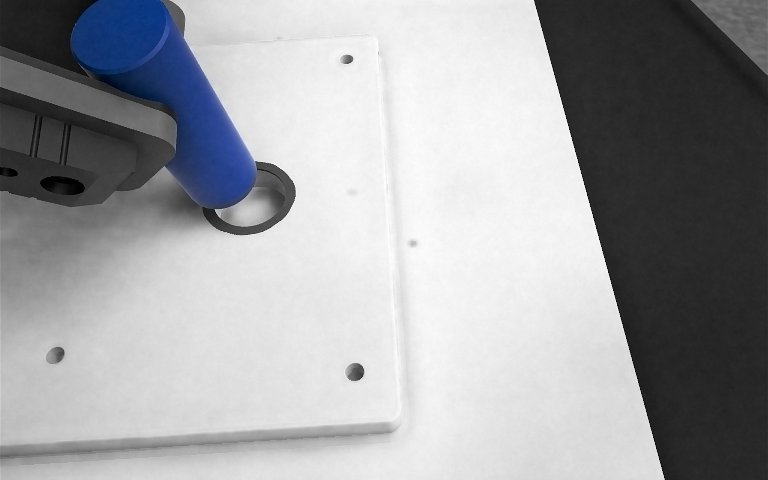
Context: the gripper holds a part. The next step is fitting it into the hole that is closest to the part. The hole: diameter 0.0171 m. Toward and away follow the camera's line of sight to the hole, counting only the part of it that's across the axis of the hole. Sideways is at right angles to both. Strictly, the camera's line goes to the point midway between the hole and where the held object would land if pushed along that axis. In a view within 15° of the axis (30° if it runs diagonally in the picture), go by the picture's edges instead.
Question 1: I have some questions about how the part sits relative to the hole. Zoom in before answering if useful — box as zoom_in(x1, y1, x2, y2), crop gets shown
zoom_in(50, 0, 390, 340)
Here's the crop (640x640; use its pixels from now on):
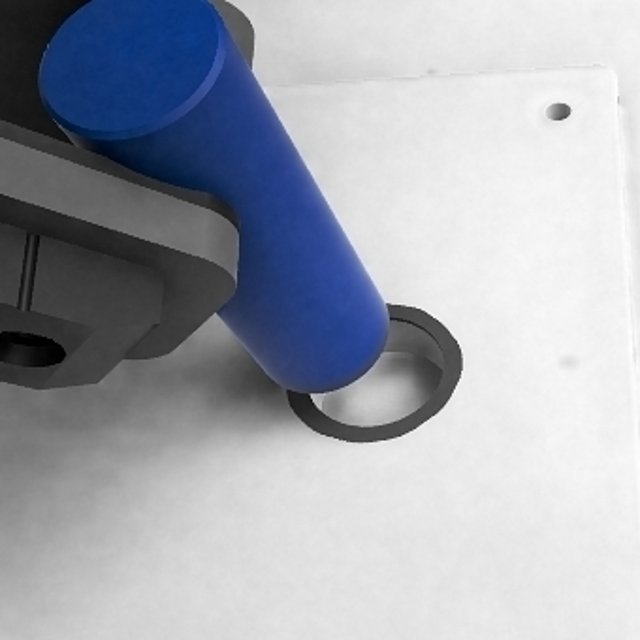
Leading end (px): [324, 333]
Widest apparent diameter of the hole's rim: 139 px
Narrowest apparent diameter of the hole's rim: 107 px
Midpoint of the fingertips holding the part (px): [132, 170]
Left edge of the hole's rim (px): [308, 393]
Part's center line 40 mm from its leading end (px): [176, 123]
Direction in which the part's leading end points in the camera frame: [0.11, 0.38, 0.92]
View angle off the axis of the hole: 39.4°
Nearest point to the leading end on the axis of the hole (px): [359, 325]
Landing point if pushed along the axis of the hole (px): [341, 378]

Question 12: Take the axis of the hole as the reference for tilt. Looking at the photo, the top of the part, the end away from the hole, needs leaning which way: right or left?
right

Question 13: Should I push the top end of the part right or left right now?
Right

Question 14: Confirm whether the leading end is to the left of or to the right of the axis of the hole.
Left

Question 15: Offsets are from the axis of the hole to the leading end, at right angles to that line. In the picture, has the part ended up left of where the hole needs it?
Yes

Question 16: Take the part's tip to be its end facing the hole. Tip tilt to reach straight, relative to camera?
8.4° toward the camera.

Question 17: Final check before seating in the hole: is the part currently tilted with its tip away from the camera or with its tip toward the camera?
It is tilted with its tip 8.4° away from the camera.
